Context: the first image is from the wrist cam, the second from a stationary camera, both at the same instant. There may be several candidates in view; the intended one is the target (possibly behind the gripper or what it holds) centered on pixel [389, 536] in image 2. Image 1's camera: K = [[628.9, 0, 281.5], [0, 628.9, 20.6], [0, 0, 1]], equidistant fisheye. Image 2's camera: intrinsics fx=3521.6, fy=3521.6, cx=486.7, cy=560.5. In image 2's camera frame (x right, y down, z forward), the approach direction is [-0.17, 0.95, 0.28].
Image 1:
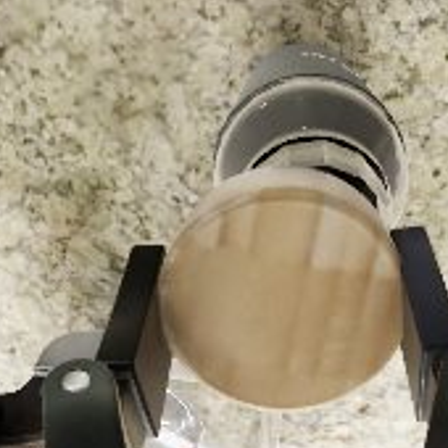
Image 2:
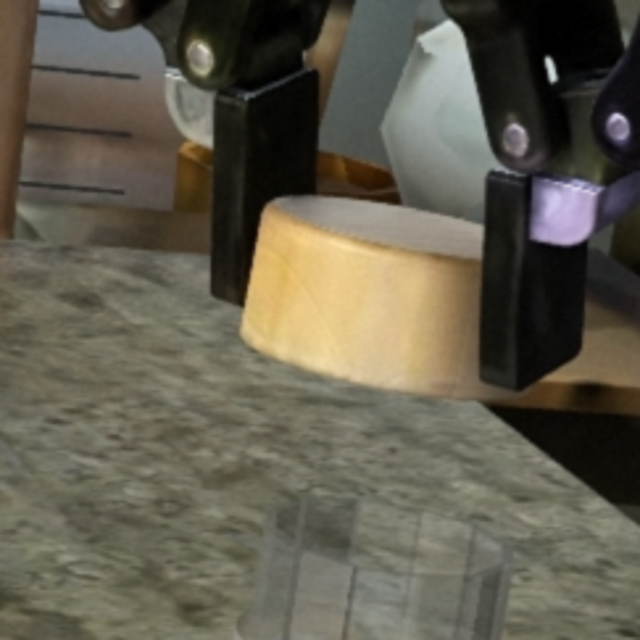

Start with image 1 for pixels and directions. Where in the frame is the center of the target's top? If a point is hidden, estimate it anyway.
(316, 234)

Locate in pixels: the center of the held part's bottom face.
(284, 269)

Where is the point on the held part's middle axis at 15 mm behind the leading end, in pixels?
(283, 296)

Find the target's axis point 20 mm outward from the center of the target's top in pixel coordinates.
(320, 264)

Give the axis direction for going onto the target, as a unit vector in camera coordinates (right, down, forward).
[0.02, -0.03, 1.00]

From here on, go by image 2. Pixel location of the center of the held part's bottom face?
(385, 363)

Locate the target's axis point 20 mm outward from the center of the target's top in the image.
(408, 422)

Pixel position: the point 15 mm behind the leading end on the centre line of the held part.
(402, 275)

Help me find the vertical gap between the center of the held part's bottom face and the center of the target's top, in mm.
27.7 mm

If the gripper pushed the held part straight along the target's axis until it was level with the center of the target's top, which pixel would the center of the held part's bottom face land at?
(359, 520)

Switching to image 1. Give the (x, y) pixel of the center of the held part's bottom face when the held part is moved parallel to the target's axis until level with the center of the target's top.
(286, 227)

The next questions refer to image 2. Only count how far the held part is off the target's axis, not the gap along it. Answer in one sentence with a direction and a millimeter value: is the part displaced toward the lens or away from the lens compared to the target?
It is displaced 6.6 mm away from the lens.

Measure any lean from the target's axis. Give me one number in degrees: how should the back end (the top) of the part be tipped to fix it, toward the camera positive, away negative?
+3°

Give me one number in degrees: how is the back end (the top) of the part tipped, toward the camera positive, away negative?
-3°

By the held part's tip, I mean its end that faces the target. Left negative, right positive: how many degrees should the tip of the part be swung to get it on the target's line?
2°

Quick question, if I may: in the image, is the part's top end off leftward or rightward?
It is off 2° rightward.

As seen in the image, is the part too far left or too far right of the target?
Too far left

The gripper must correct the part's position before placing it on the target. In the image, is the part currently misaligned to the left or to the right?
To the left
